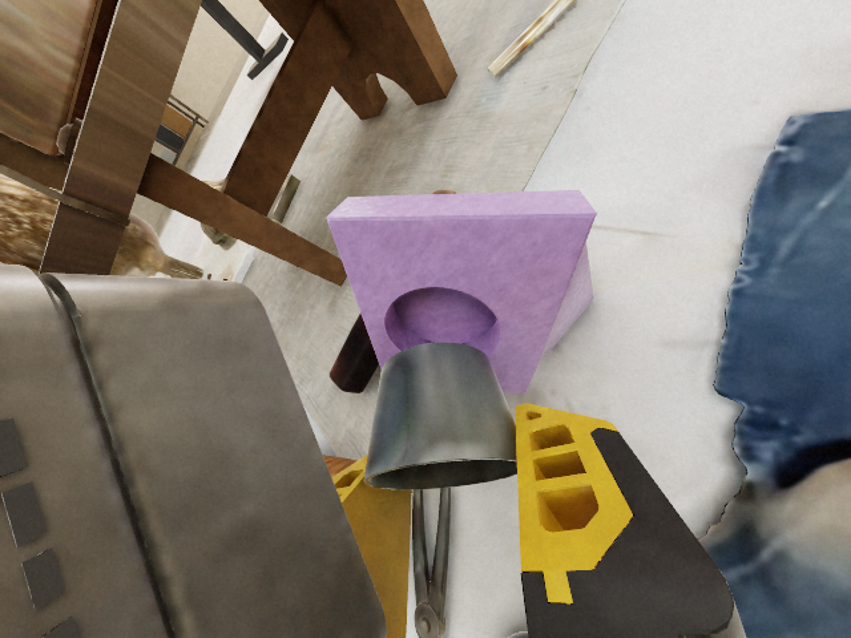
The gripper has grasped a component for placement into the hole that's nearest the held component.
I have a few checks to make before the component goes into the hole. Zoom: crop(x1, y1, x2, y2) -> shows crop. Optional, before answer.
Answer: crop(270, 210, 540, 480)
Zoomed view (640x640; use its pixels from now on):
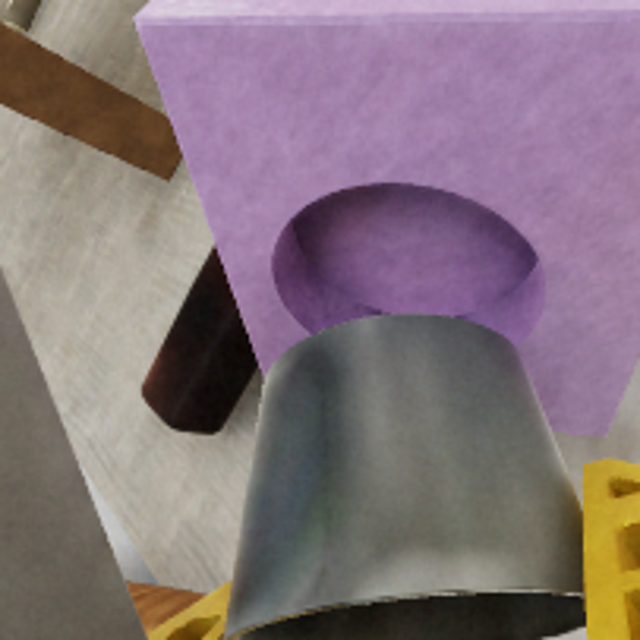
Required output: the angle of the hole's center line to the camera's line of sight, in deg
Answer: 49°
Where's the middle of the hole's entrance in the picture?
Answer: (404, 292)
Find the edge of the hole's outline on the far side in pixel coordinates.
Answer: (392, 368)
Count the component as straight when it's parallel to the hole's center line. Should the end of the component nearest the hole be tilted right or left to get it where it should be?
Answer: right
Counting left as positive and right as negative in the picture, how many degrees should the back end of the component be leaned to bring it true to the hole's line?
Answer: 14°
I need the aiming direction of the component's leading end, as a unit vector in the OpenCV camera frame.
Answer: [-0.07, -0.76, 0.64]
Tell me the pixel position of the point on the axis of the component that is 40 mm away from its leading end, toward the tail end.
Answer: (417, 607)
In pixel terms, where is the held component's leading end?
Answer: (393, 381)
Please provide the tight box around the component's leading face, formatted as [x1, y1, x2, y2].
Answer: [264, 306, 520, 434]
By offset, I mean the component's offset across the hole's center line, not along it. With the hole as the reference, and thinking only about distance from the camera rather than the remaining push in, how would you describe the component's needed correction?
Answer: Closer to the camera
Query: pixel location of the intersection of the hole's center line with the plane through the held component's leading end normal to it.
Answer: (393, 359)
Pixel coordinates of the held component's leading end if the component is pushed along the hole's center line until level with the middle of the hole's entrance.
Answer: (404, 314)
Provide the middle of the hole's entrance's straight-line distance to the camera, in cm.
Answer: 12.7 cm
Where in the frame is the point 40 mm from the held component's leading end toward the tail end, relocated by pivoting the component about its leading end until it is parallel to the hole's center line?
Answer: (357, 599)
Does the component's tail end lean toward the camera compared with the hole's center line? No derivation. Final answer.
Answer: No
